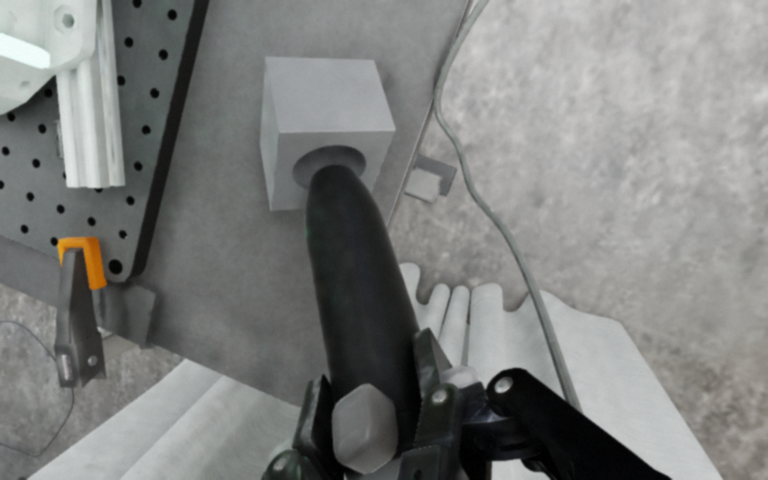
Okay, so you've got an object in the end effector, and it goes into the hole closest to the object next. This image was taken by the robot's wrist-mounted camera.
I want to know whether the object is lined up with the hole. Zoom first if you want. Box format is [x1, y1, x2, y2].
[120, 50, 500, 430]
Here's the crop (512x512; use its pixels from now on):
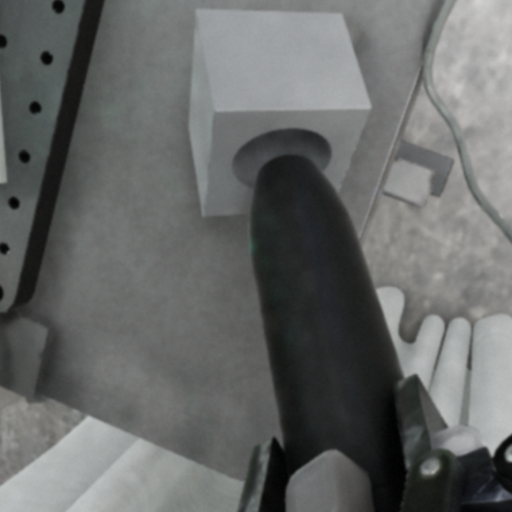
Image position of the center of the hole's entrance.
(282, 161)
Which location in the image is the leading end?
(287, 176)
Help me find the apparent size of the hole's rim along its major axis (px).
101
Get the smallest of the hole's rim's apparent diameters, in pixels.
60
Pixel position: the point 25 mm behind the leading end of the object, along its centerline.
(297, 221)
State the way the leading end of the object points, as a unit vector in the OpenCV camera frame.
[-0.22, -0.73, 0.64]
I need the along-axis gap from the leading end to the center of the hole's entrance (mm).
3.6
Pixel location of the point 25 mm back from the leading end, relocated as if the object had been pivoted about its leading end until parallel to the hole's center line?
(299, 231)
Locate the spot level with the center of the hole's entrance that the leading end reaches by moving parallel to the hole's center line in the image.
(285, 169)
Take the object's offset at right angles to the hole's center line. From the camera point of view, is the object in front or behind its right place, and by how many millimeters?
Behind, 5.7 mm
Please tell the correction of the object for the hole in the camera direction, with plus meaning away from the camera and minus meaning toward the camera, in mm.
-5.7 mm
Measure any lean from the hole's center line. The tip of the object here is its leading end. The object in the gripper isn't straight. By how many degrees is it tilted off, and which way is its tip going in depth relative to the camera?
14°, tip away from the camera
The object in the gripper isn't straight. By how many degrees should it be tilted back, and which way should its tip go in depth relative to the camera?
14°, tip toward the camera
